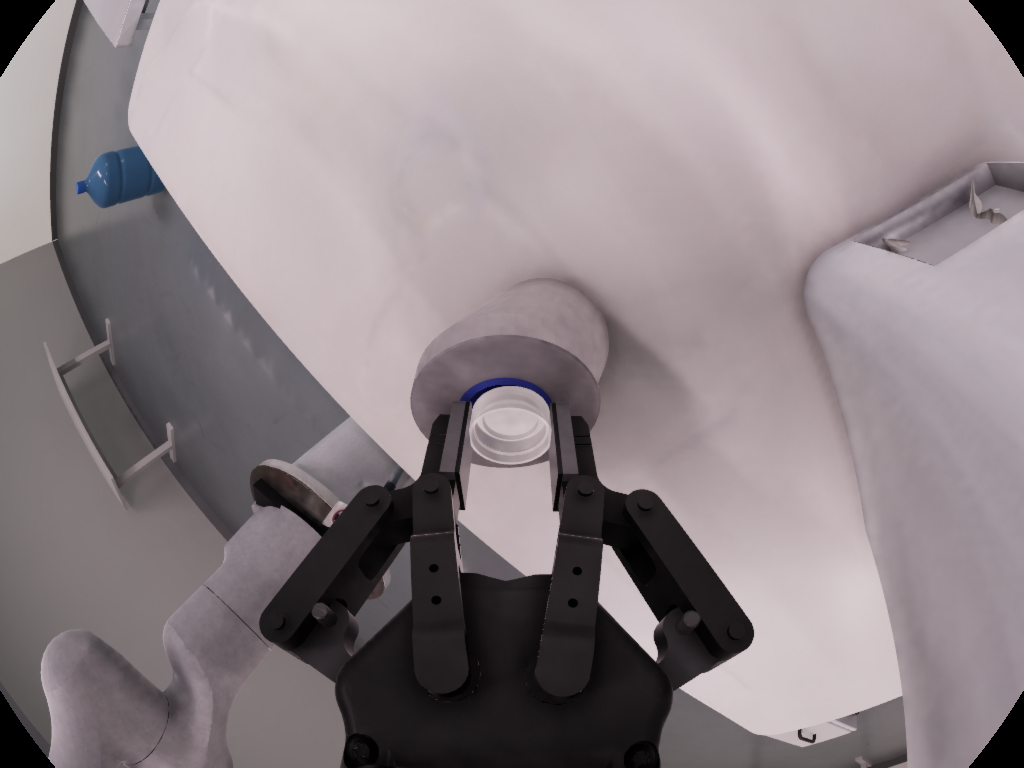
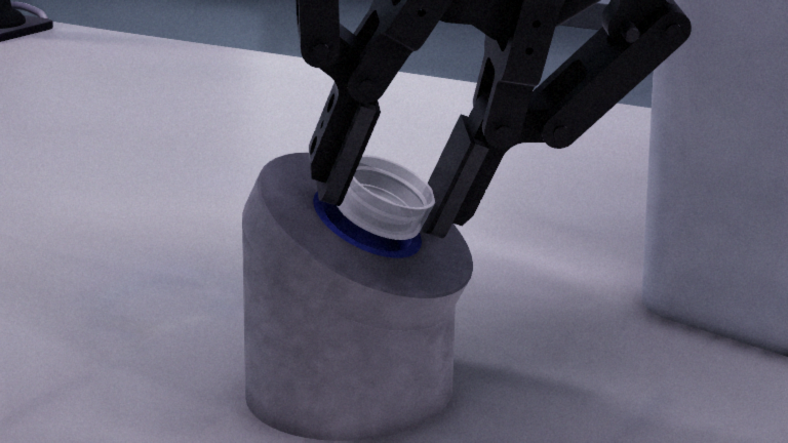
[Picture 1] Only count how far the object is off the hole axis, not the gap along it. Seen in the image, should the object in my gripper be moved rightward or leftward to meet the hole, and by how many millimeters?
Leftward, 2.2 mm
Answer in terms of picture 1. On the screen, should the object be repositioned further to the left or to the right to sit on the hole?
It should be repositioned further to the left.
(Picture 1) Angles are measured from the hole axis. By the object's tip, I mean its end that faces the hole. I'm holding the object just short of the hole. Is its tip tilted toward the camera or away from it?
Away from the camera.
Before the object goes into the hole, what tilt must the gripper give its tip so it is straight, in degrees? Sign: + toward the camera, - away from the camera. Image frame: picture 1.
+3°
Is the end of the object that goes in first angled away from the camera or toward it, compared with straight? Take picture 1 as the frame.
away
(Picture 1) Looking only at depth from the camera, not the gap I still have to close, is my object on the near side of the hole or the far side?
It's on the near side.
